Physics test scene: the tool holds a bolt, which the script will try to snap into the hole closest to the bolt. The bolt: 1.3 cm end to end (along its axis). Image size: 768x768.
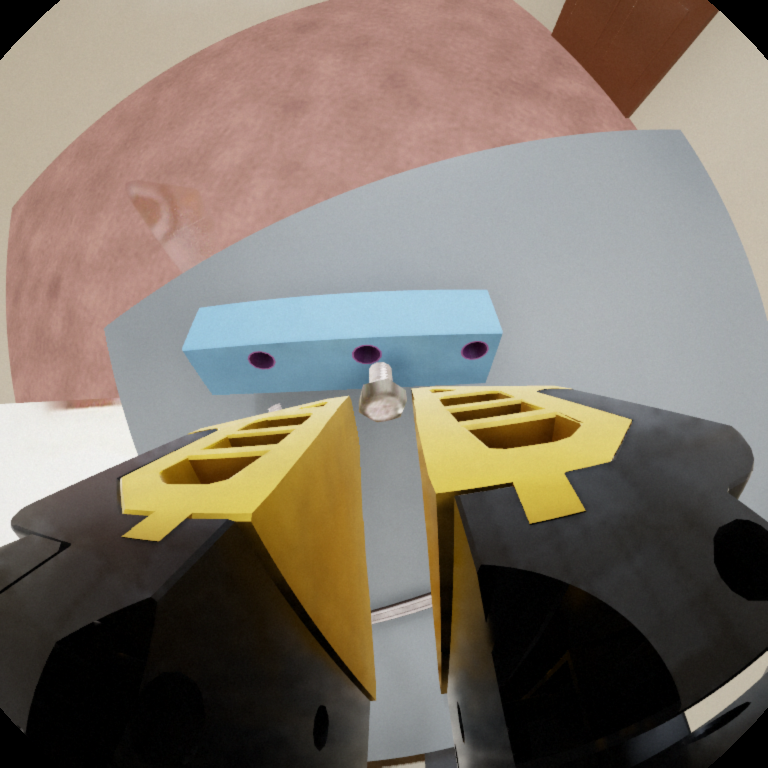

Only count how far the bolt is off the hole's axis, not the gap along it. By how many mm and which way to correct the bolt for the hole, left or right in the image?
3 mm left

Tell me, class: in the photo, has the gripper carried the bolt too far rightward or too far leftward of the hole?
It has carried it too far rightward.

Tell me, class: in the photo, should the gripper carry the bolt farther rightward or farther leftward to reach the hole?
It should carry it farther leftward.

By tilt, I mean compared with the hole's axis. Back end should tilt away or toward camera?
away

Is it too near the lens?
No

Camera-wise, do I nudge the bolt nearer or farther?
nearer
